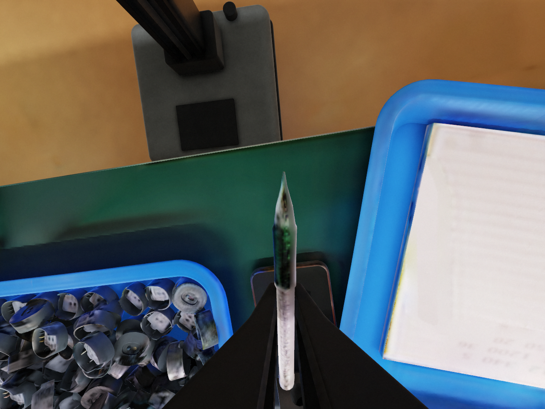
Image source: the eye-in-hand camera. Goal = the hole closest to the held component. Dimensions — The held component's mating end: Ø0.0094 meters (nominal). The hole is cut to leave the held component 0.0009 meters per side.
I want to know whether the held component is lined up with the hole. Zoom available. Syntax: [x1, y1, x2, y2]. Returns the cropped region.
[230, 309, 330, 409]
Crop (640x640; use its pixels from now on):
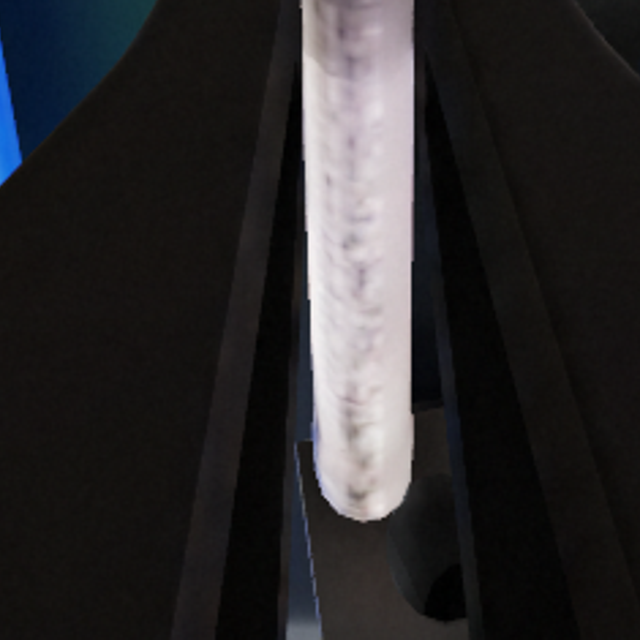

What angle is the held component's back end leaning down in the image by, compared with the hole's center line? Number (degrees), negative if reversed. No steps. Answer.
-12

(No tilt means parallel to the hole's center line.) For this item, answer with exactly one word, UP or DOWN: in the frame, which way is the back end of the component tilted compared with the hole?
UP

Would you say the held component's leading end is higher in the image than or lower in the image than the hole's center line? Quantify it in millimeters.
3.7 mm higher

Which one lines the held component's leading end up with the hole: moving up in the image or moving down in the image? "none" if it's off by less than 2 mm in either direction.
down

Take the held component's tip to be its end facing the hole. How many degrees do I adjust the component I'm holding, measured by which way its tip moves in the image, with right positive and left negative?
8°

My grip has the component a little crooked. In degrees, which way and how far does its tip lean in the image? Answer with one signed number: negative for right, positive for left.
8°
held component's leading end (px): (363, 473)
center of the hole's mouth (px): (443, 545)
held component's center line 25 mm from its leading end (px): (362, 314)
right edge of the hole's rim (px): (501, 542)
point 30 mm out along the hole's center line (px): (406, 449)

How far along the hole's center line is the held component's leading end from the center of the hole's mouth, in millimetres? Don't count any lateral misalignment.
Can't tell exactly from nearly end-on: about 0 to 17 mm. A look from the side would settle it.
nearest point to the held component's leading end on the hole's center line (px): (433, 518)
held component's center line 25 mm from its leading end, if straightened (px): (323, 384)
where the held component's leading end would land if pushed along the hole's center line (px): (375, 500)
